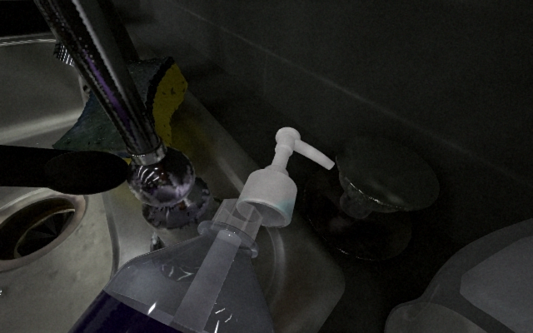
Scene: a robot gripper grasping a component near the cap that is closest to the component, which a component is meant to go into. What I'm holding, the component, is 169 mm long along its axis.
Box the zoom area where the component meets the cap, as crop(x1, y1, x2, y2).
crop(170, 113, 390, 333)
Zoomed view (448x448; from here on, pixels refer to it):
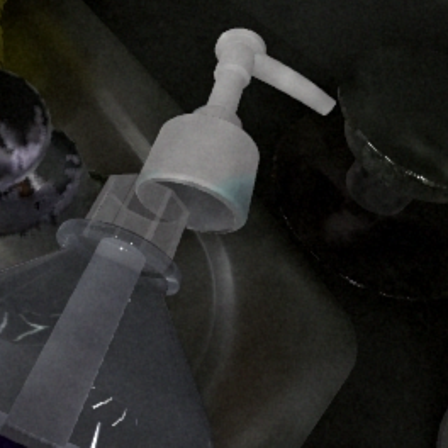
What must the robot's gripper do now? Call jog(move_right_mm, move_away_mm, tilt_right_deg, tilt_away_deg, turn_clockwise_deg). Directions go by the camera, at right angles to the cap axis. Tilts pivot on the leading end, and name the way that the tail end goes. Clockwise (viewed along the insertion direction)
jog(8.3, 0.3, 3, 5, 0)
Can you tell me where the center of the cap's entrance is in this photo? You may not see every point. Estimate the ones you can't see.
(188, 207)
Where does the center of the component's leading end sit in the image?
(146, 201)
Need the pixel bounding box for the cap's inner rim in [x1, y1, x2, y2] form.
[142, 180, 235, 229]
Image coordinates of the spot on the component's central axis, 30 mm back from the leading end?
(66, 369)
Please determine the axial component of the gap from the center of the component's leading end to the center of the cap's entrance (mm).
2.1 mm
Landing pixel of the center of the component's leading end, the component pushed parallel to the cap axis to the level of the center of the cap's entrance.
(150, 192)
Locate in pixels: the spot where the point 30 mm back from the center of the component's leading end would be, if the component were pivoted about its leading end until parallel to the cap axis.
(76, 374)
